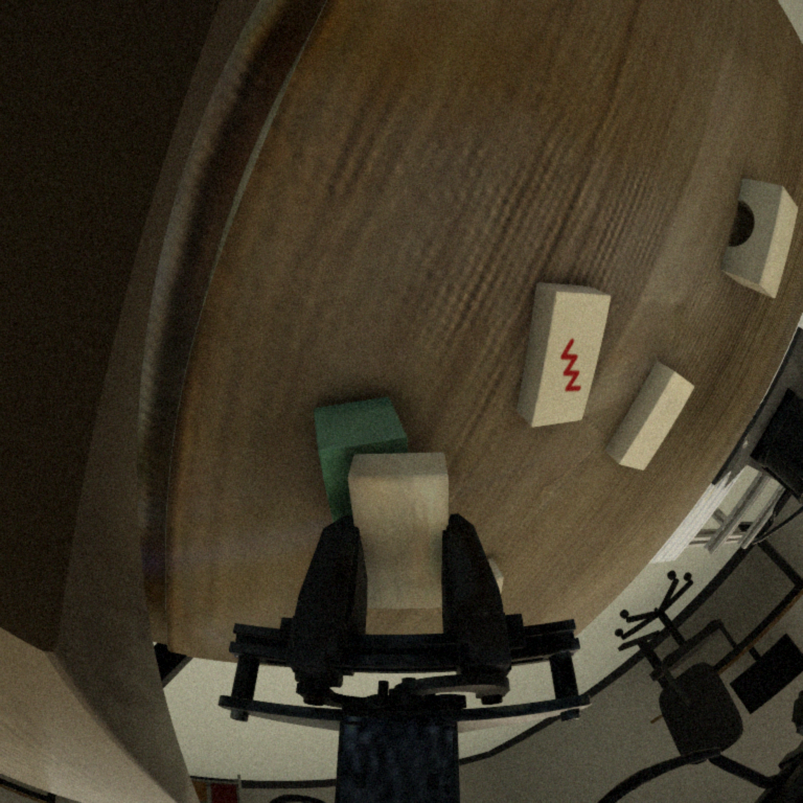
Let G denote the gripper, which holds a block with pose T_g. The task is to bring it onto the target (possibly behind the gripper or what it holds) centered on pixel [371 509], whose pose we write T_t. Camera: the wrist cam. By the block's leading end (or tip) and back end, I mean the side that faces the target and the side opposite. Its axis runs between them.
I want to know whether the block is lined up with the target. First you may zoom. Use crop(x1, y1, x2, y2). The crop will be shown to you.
crop(310, 380, 600, 670)
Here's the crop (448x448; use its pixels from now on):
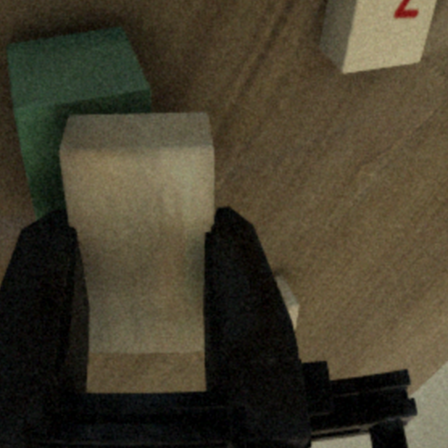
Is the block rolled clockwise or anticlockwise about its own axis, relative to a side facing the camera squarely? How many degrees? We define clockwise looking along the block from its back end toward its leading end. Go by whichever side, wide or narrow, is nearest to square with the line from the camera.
4 degrees anticlockwise
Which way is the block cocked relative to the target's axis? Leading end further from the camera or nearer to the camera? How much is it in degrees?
12 degrees further
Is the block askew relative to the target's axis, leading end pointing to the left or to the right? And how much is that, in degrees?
13 degrees right
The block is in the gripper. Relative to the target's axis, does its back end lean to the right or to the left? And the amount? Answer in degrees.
13 degrees left
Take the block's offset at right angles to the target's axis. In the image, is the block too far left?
No
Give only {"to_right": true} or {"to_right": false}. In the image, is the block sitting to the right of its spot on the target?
{"to_right": true}
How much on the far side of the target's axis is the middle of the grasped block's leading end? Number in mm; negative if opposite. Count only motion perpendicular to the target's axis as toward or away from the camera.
2
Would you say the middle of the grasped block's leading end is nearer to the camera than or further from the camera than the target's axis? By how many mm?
2 mm further
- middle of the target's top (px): (95,199)
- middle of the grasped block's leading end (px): (145,224)
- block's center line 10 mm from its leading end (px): (144,252)
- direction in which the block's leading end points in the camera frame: [0.02, -0.35, 0.94]
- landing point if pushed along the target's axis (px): (134,193)
